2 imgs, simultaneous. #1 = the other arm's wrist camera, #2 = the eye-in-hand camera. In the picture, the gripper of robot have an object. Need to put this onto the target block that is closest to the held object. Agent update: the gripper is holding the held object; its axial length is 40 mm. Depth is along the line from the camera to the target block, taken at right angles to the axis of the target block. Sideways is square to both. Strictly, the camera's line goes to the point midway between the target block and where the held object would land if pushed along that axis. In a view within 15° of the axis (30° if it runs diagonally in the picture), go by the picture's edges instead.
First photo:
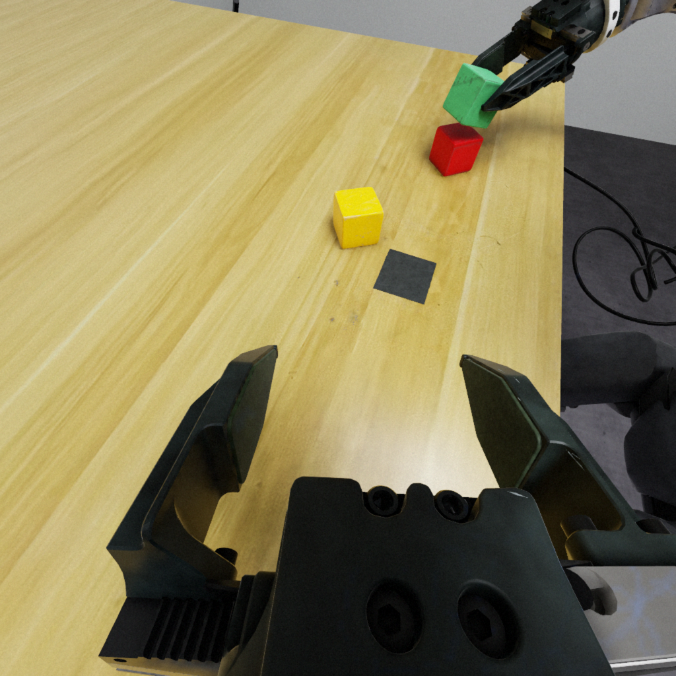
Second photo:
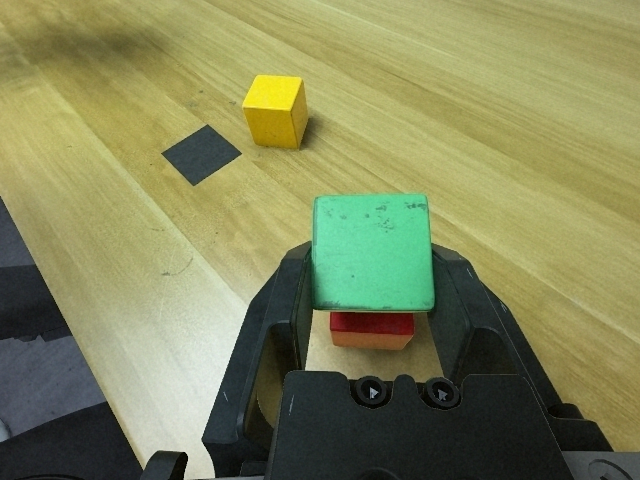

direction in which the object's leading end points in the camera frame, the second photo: [0.10, 0.24, 0.97]
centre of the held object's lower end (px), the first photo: (464, 118)
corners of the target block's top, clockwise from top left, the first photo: (437, 125), (465, 120), (484, 138), (455, 144)
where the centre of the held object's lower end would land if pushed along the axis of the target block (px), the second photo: (363, 281)
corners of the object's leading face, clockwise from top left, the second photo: (322, 226), (407, 225), (412, 312), (321, 311)
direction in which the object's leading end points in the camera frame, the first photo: [-0.28, 0.56, 0.78]
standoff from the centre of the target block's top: 17.0 mm
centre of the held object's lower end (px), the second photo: (365, 267)
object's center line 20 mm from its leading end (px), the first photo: (475, 97)
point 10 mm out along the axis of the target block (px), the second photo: (372, 284)
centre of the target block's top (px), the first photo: (460, 131)
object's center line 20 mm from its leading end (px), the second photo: (367, 259)
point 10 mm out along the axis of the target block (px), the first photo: (463, 122)
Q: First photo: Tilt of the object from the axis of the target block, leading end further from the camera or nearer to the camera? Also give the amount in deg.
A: 11° nearer
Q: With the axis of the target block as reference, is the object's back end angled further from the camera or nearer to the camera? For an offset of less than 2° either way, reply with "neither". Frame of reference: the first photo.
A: further
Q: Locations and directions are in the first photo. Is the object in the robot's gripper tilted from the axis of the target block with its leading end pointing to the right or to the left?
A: left
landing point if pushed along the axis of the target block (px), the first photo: (458, 134)
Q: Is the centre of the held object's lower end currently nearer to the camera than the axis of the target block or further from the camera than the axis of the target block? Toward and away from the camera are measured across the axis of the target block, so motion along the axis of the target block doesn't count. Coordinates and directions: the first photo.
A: nearer
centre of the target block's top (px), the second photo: (371, 291)
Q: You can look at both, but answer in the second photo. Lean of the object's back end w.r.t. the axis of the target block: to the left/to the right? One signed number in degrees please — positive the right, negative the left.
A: 2
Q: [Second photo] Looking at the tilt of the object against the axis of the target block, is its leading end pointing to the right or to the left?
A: left
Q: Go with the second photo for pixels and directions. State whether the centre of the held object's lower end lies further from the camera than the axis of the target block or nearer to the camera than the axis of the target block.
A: further
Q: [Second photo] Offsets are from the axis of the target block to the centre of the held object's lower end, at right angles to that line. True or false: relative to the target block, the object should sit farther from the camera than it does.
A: False
